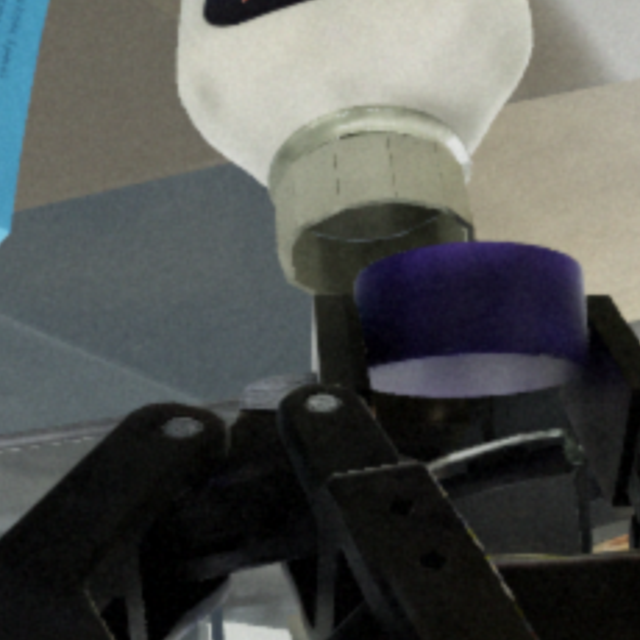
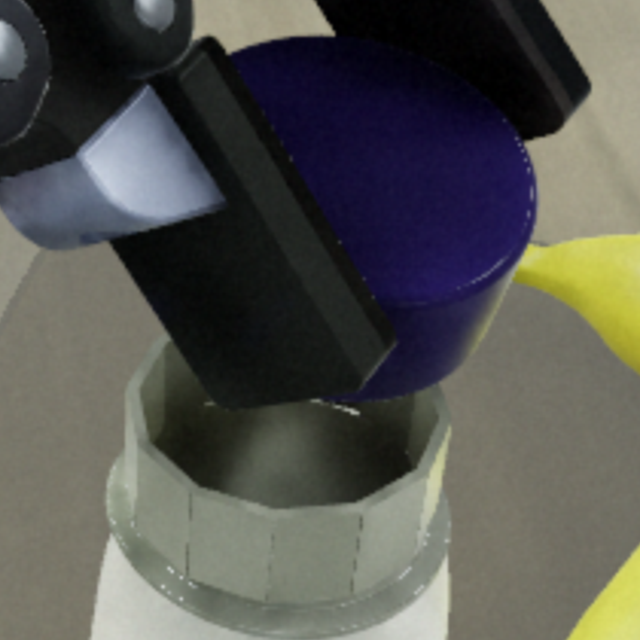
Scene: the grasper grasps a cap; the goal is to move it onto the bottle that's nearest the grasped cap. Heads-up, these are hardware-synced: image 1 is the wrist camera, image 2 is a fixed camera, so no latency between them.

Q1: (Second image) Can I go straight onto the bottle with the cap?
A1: Not yet. Tilt the cap's tail end 11° to the left and 10° further from the camera, pivoting on its leading end. Move the cap 1.4 mm to the left and 15.1 mm nearer to the camera. Then guide it straight on.
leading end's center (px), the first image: [467, 278]
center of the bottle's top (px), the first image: [378, 256]
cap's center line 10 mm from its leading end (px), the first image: [469, 334]
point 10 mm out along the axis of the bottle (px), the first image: [385, 304]
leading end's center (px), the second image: [312, 261]
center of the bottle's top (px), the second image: [287, 402]
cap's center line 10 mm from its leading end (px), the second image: [336, 205]
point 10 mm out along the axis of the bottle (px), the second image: [293, 336]
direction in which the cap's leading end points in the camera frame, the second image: [-0.07, 0.57, 0.82]
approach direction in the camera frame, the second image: [0.09, 0.73, 0.68]
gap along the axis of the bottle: 8.7 mm
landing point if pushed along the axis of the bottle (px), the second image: [307, 317]
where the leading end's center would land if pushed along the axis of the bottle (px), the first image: [459, 236]

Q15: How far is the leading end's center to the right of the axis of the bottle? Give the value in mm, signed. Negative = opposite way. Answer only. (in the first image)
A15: 14.9

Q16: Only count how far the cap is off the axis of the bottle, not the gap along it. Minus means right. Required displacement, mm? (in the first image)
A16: 14.9 mm
